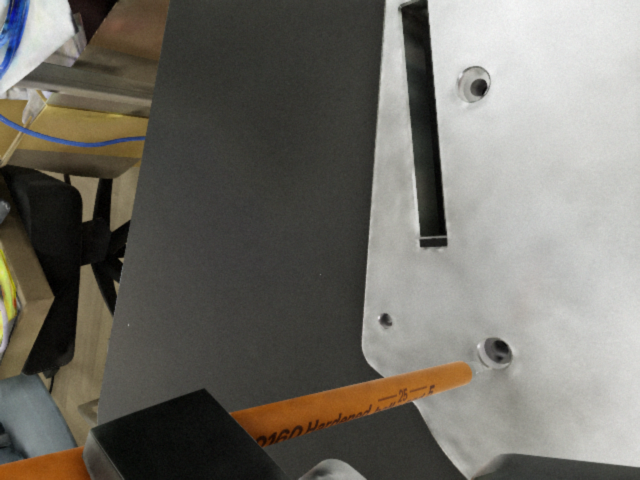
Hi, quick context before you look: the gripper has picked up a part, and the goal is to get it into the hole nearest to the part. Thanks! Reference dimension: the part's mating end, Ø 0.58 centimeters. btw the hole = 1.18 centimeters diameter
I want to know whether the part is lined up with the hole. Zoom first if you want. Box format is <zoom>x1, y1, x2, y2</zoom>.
<zoom>440, 330, 550, 440</zoom>
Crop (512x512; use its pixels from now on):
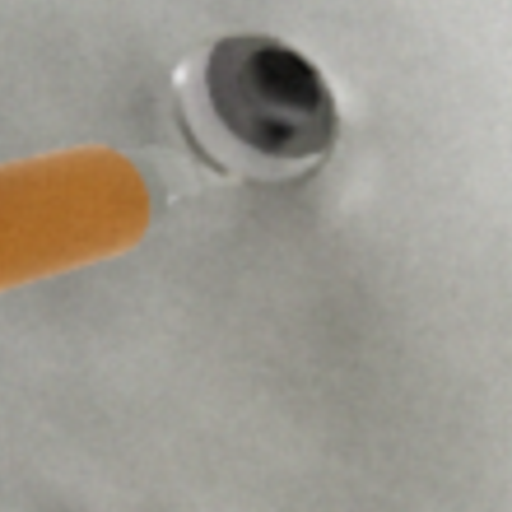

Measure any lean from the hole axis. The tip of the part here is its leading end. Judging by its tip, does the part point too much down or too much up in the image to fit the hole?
down

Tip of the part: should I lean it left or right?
Left.
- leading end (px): (173, 179)
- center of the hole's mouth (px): (253, 109)
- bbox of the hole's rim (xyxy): [179, 37, 330, 183]
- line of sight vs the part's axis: 27°
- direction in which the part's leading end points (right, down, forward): [0.69, 0.07, 0.72]
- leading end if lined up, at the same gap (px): (173, 182)
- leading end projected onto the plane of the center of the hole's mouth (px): (254, 107)
